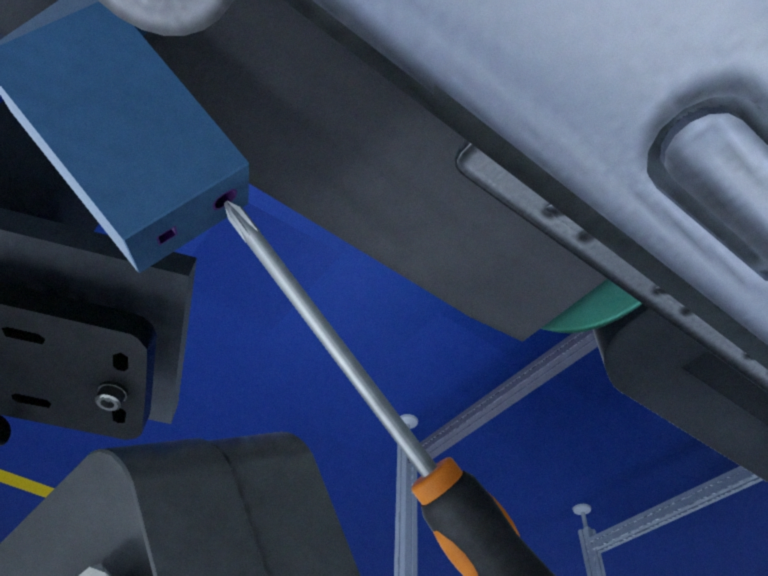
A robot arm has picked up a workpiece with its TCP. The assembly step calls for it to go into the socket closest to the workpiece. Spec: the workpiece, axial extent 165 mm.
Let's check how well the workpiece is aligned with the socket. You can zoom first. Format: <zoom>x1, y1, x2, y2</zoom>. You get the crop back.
<zoom>190, 180, 300, 290</zoom>
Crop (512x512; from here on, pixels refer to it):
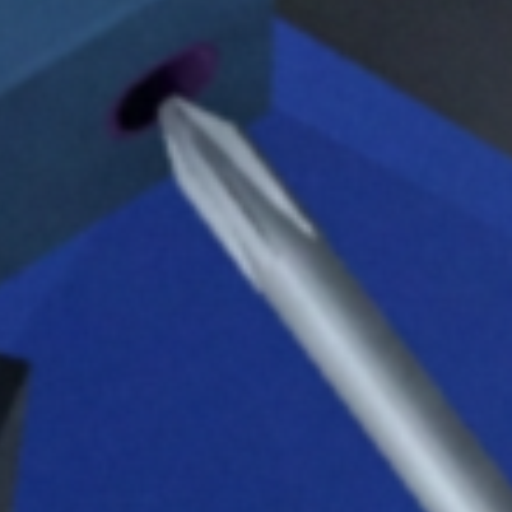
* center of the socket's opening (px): [163, 91]
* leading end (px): [171, 103]
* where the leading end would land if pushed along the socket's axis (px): [159, 88]
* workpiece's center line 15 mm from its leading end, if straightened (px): [349, 319]
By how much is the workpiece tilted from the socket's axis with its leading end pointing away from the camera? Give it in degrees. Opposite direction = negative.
+2
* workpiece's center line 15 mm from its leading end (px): [337, 324]
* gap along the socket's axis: 1 mm
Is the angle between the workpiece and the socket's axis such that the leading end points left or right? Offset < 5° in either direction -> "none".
none
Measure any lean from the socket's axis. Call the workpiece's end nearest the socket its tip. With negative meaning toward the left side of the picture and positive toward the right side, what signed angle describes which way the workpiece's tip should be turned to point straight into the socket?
-2°
